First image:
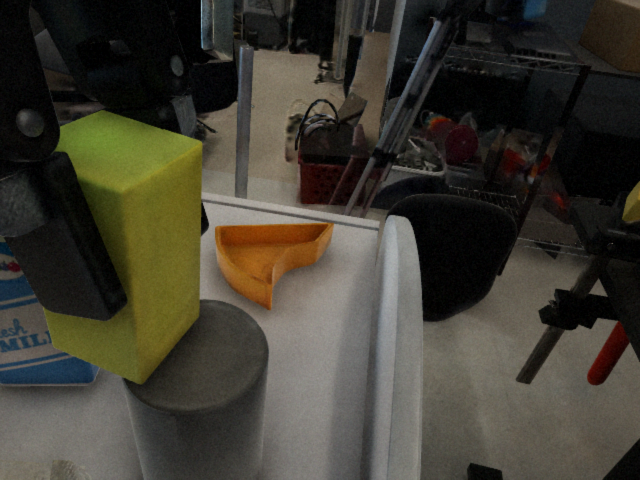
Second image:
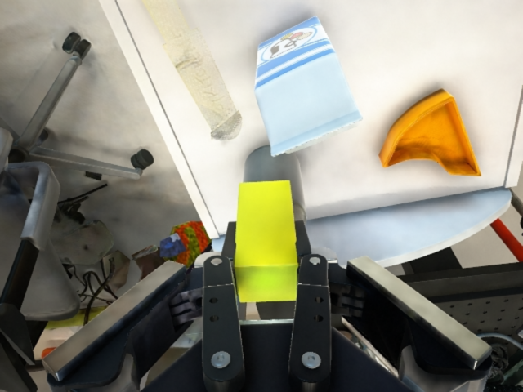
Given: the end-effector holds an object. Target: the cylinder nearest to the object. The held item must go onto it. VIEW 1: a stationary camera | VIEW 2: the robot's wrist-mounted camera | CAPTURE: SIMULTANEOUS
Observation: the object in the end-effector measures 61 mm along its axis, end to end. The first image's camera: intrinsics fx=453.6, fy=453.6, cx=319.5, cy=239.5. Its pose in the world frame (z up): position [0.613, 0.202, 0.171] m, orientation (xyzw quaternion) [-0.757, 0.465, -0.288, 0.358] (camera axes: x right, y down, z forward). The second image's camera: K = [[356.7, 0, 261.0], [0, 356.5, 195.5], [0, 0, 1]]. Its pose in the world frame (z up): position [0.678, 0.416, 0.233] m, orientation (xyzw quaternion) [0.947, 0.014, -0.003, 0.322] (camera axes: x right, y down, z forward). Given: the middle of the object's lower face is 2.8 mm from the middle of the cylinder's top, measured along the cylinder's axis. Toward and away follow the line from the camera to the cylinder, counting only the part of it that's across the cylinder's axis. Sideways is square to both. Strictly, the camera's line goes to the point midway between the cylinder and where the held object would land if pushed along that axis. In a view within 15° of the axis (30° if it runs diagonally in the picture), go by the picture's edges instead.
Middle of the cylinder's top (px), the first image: (195, 349)
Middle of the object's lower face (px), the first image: (131, 331)
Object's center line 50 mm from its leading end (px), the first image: (115, 186)
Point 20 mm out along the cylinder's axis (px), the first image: (191, 301)
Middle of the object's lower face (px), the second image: (265, 199)
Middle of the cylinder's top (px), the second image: (272, 220)
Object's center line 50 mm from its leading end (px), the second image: (267, 266)
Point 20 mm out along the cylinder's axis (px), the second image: (273, 242)
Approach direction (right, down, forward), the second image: [0.02, -0.61, 0.79]
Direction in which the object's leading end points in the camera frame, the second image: [-0.01, -0.66, 0.75]
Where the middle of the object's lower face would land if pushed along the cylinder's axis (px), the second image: (265, 196)
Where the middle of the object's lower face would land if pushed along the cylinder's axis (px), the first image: (132, 337)

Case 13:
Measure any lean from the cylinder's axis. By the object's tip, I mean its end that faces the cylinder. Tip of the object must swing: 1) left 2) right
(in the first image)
2

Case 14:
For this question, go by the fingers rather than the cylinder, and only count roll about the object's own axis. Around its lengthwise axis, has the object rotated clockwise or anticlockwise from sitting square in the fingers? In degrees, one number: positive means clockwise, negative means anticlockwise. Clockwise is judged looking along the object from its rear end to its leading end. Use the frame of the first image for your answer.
-1

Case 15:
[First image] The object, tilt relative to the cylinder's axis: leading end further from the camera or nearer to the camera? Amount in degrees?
Further, 1°

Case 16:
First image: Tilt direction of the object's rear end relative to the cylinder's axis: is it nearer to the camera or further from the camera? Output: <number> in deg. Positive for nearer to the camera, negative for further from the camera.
+1

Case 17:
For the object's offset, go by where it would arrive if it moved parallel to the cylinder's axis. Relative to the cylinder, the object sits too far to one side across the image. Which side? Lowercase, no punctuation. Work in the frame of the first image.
left

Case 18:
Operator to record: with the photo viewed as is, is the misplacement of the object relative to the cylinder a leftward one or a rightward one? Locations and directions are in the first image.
Leftward

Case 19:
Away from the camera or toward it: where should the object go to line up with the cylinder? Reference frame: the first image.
Toward it

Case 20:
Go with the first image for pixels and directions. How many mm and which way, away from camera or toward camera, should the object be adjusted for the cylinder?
9.8 mm toward the camera.

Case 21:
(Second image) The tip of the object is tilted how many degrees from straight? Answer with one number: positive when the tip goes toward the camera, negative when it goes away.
+3°

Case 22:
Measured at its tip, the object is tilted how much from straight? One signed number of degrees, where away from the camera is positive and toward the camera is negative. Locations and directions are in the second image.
-3°
